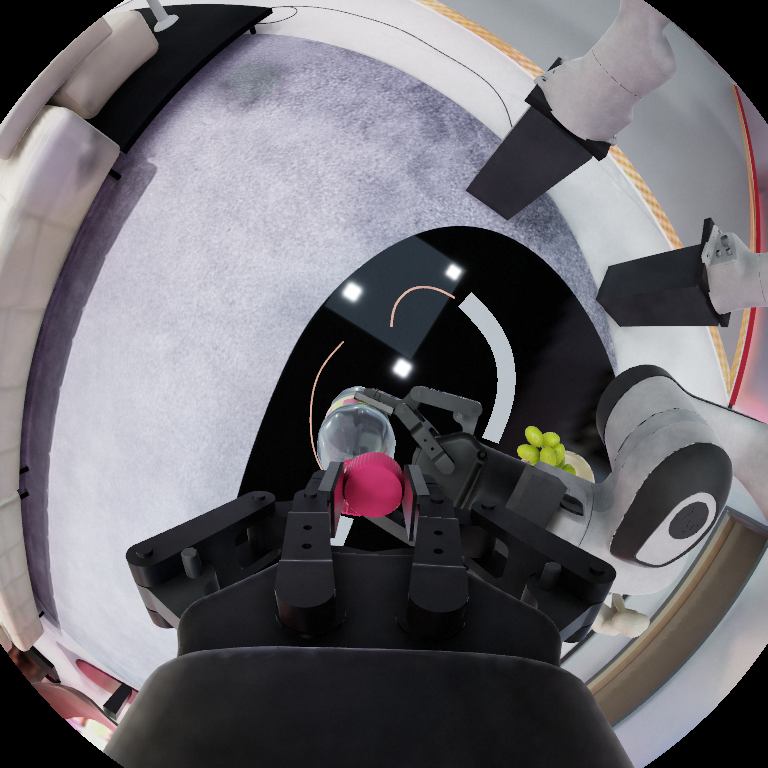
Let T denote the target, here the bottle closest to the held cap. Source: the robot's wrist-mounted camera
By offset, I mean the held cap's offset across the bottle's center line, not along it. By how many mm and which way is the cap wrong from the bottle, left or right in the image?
10.4 mm right
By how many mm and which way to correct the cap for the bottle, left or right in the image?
10.4 mm left
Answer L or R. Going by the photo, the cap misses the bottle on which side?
R
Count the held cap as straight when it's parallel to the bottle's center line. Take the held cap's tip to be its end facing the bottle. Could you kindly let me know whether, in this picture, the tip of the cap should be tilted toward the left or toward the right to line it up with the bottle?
The tip should be tilted toward the left.
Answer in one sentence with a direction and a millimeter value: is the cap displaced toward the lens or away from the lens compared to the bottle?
It is displaced 11.9 mm toward the lens.
